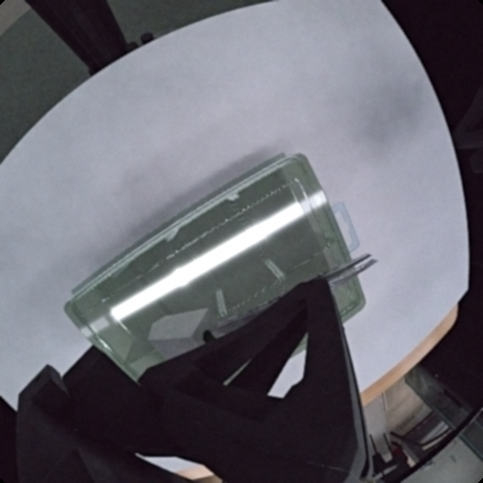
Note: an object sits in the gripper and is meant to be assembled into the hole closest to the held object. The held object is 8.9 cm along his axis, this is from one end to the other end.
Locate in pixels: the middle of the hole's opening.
(209, 339)
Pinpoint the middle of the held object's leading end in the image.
(212, 332)
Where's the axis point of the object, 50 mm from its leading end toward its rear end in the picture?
(302, 293)
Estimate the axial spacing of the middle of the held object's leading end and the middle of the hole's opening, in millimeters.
3.1 mm
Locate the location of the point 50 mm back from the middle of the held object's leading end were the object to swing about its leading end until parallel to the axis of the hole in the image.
(304, 316)
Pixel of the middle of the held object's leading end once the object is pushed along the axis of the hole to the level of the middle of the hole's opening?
(207, 332)
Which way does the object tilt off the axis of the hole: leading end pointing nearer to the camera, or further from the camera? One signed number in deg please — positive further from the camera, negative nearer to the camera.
-15
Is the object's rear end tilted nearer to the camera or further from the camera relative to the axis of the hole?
further
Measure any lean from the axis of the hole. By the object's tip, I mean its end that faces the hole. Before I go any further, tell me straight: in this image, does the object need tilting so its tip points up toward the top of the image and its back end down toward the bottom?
Yes
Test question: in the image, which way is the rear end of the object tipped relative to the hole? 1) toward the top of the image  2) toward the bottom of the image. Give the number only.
1
